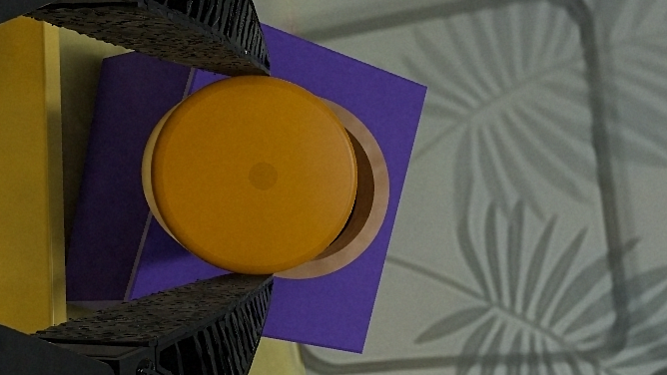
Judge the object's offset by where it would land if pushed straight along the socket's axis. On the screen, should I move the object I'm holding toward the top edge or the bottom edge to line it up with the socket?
bottom
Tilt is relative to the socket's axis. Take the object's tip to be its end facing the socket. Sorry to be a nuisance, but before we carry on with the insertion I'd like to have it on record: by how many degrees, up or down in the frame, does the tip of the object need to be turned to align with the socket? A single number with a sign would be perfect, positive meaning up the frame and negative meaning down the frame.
-4°
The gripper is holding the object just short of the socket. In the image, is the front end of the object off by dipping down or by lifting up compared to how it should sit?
up
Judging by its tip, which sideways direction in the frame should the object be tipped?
Right
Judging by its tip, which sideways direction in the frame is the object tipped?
Left
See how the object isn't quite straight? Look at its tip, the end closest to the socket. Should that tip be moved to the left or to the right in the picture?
Right
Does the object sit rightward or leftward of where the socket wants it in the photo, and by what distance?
Leftward, 26.1 mm
